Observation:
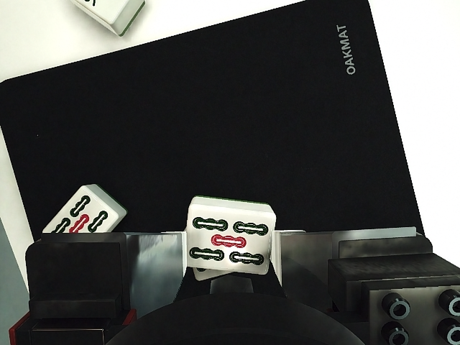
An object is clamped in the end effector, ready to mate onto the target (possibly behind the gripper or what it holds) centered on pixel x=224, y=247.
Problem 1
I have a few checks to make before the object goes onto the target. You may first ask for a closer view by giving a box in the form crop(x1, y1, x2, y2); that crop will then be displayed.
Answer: crop(140, 130, 340, 330)
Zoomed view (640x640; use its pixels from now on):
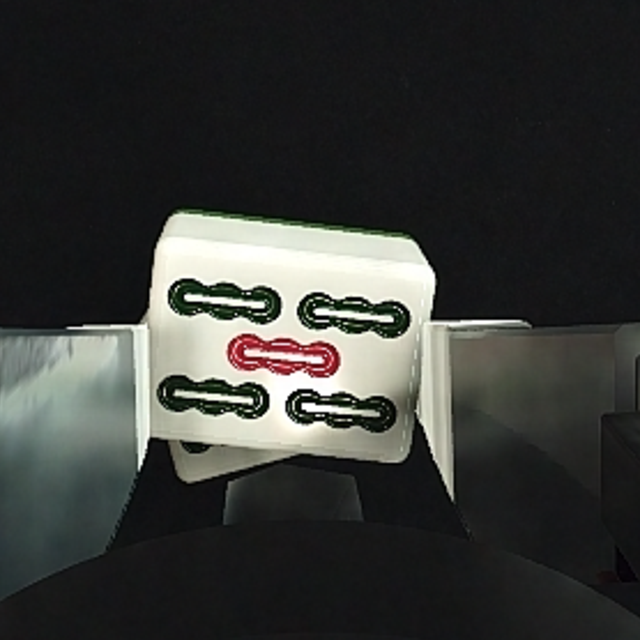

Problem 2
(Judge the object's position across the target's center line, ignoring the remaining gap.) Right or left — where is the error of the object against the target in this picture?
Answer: Right

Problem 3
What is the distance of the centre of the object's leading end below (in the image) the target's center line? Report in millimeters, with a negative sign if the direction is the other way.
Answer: -14

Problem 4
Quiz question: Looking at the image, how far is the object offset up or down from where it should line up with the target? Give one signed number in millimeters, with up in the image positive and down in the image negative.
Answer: +14 mm

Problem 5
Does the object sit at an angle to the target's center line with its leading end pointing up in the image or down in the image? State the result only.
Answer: Up

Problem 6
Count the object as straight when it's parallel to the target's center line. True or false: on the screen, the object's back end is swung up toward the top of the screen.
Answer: False

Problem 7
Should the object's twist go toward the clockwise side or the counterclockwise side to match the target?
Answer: counterclockwise

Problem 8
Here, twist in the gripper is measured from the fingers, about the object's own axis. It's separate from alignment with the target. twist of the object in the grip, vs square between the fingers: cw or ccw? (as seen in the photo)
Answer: cw

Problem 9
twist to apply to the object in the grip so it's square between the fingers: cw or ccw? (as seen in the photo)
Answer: ccw

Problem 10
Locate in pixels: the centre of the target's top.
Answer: (269, 374)

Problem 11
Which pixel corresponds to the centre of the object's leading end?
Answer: (283, 309)

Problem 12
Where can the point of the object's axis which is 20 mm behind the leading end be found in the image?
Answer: (285, 351)

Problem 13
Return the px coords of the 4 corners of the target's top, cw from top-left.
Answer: (136, 317), (361, 263), (401, 431), (177, 485)

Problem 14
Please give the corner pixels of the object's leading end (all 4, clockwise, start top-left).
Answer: (169, 205), (418, 233), (392, 409), (150, 384)

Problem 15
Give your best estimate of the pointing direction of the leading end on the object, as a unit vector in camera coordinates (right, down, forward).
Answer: [-0.02, -0.15, 0.99]

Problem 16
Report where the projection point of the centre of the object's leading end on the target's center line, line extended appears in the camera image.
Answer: (269, 389)

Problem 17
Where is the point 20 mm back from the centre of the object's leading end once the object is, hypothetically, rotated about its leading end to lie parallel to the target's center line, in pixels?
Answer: (283, 336)

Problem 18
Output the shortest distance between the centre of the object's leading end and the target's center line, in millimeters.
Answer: 15 mm
